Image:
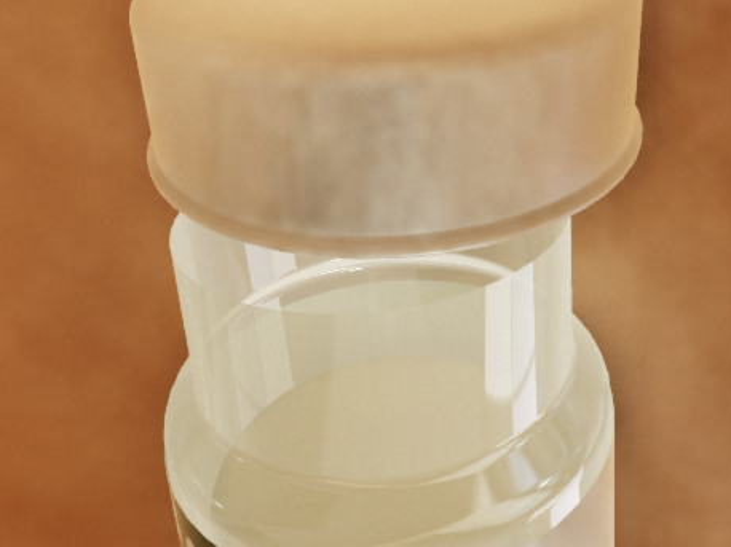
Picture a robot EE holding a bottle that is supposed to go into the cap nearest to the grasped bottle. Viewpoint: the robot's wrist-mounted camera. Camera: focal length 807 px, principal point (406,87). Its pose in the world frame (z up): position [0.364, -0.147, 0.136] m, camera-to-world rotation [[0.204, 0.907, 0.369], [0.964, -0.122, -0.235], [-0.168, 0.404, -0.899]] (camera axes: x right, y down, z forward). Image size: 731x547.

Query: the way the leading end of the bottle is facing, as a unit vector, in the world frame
[-0.99, 0.11, -0.11]

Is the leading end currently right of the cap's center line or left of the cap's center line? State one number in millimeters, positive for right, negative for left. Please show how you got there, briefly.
Leading end at (370,202), cap at (394,118)
Gap along the axis ≈ 9.2 mm
Pushed straight in, it lands at (363,112)
Its miss has a component of 30.4 px left
Scale that way ≈ 11.62 px/mm
Offset = 30.4 / 11.62 = 2.6 mm
Answer: -2.6

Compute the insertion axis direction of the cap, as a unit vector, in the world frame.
[-0.99, 0.16, 0.00]

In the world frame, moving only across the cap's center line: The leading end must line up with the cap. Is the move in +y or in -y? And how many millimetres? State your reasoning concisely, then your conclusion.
Move right ≈ 2.6 mm, along [0.15, 0.96, -0.23]
Move away from the camera ≈ -1.8 mm, along [-0.03, -0.23, -0.97]
y: 2.6 × 0.96 + -1.8 × -0.23 = 2.9 mm
Answer: +y, 2.9 mm

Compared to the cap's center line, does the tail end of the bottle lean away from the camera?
no

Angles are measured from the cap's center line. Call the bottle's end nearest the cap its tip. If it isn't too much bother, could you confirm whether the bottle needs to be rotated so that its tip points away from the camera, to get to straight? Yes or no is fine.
No

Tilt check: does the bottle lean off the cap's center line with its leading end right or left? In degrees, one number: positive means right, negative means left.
-1

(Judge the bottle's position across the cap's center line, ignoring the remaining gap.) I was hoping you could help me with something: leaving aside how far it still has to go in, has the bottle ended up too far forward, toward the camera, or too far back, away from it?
back

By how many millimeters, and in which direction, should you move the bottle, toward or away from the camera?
1.8 mm toward the camera

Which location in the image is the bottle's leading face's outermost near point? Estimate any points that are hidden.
(373,312)

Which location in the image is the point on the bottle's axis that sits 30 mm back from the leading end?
(396,468)

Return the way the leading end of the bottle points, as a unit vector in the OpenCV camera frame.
[-0.07, -0.95, -0.30]

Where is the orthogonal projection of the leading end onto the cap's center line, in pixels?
(400,211)

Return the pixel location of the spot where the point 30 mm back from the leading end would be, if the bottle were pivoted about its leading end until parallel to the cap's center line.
(389,444)
